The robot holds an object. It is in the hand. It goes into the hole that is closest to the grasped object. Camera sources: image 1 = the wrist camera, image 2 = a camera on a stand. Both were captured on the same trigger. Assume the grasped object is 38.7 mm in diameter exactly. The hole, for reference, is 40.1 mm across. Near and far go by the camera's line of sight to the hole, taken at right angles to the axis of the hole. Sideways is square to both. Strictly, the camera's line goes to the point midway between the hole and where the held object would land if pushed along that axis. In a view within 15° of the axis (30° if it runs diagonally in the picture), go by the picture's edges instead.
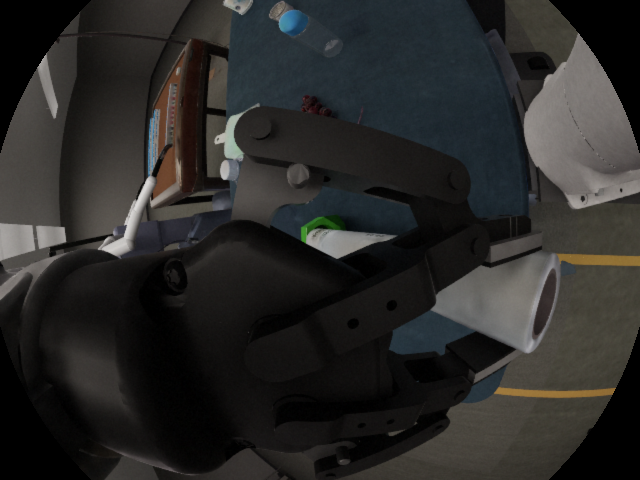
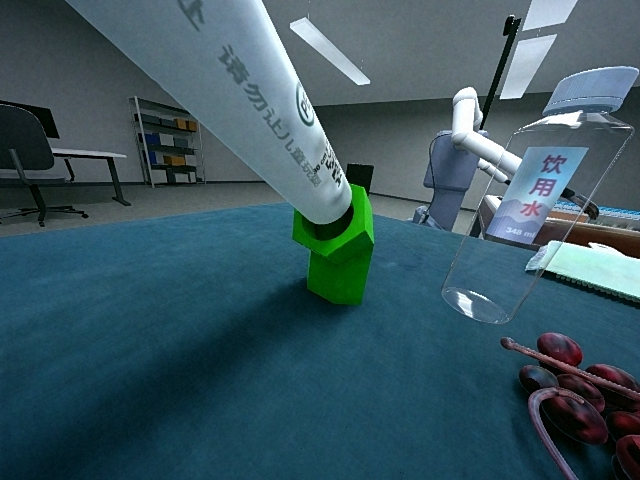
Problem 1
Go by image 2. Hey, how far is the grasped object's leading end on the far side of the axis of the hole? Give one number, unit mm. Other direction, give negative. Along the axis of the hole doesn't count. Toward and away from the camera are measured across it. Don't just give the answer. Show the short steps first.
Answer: Image 2: leading end at (326, 200), hole at (326, 214)
Image 1: leading end at (318, 241), hole at (324, 237)
Let g be the gap along the axis, d the offset away from image 2's camera, and s the offset to the right in image 2
s ≈ 6.2 mm
In image 2 it looks 7.5 mm out along the axis: 0.55 g + 0.84 d - 0.03 s = 7.5
In image 1 it looks 7.0 mm across the axis (down is positive): 0.97 d - 0.24 s = 7.0
Solving: g = 0.6 mm, d = 8.8 mm
Answer: 8.8
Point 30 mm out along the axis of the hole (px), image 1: (330, 238)
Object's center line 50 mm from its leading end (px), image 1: (329, 244)
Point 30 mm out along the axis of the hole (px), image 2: (307, 193)
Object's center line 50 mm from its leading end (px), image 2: (290, 152)
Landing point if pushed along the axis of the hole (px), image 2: (326, 200)
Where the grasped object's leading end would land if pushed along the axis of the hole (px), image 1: (318, 241)
